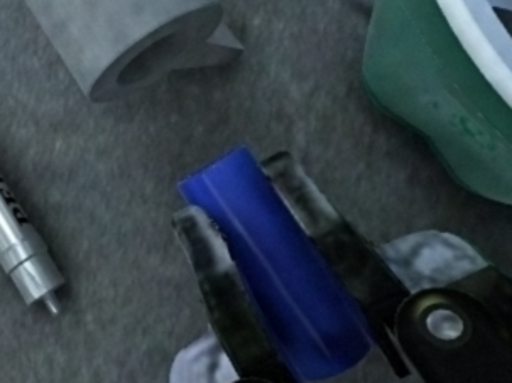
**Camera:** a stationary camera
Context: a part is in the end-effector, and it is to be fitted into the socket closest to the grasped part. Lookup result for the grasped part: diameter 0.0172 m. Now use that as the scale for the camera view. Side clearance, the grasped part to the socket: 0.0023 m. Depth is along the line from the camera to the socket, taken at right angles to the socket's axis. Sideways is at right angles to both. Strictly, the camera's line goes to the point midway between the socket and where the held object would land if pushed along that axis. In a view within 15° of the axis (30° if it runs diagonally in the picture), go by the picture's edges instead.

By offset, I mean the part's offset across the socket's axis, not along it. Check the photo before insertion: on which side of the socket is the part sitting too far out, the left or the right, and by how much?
The left, 3.8 mm
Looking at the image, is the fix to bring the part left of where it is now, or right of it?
The fix is to bring it right.
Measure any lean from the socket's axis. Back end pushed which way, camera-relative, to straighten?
Toward the camera.
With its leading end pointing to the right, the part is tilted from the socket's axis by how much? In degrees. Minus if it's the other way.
+2.0
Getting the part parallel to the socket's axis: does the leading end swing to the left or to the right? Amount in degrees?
left, 2.0 degrees
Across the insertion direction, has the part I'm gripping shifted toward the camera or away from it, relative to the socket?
It has shifted toward the camera.
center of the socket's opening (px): (156, 57)
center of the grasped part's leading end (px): (209, 164)
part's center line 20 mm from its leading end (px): (264, 249)
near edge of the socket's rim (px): (149, 45)
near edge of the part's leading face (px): (209, 165)
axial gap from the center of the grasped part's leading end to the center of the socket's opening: 27.6 mm
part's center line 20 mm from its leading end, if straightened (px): (268, 248)
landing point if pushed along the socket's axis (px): (138, 60)
